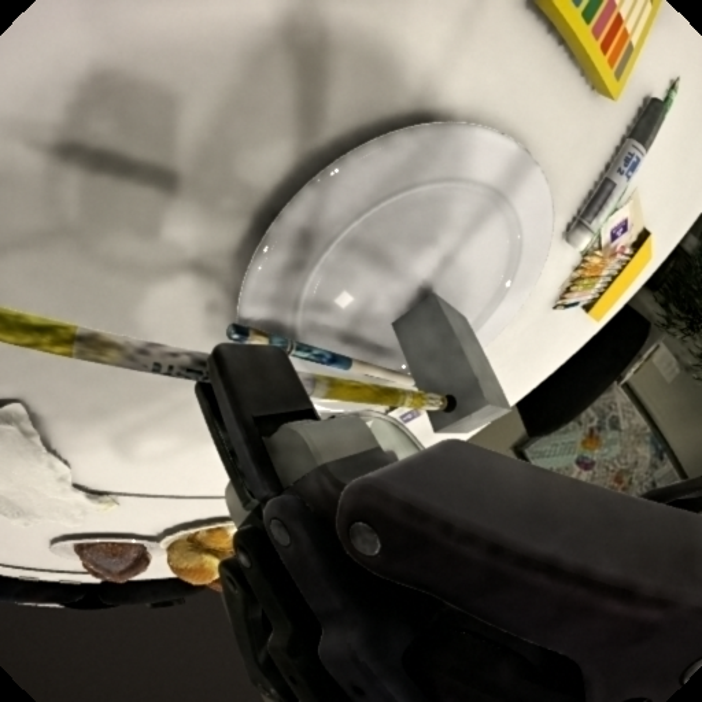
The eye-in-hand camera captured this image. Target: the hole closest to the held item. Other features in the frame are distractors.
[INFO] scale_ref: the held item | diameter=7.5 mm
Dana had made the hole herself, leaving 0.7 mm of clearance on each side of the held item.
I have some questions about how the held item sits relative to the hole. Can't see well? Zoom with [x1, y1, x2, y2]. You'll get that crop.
[350, 330, 490, 470]
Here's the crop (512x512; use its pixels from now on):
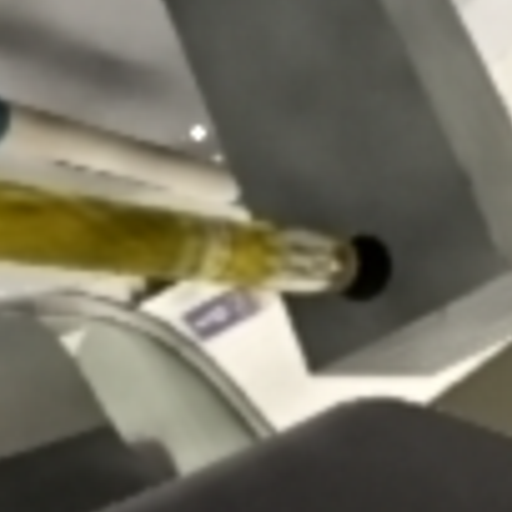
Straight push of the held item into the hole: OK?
Not yet. Tilt the held item's back end 2.2 degrees toward the top of the picture and 5.9 degrees to the near side, pivoting on its leading end. Then slide it straight in.
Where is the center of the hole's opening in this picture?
[361, 267]
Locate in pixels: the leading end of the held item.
[337, 264]
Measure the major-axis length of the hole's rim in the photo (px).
69
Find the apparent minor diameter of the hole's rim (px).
61
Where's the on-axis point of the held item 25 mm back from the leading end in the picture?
[214, 249]
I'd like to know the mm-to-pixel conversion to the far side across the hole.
6.9
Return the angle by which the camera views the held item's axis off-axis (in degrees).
32.2
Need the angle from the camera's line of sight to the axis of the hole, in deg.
25.1
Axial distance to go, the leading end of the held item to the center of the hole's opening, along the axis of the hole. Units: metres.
0.0076 m
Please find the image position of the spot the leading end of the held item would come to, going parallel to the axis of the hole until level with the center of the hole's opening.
[362, 269]
